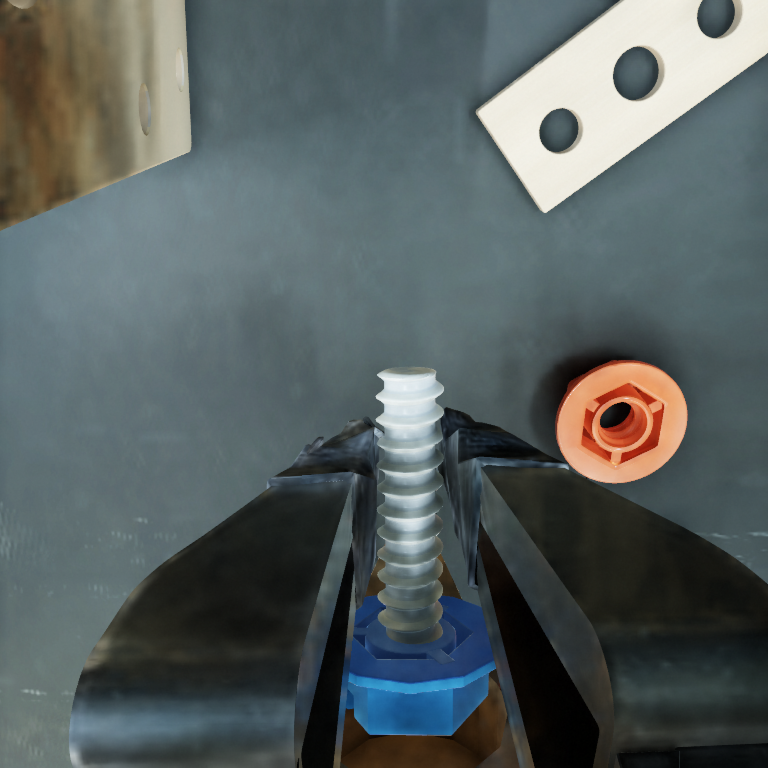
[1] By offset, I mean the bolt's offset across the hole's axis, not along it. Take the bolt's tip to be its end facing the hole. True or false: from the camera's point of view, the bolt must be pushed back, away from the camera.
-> True
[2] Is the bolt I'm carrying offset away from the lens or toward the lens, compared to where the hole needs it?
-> It's offset toward the lens.
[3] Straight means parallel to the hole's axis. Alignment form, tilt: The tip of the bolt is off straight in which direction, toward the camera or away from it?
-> The tip is off straight by 10.4° toward the camera.
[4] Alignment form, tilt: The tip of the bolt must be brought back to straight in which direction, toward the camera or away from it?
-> The tip must be brought back 10.4° away from the camera.
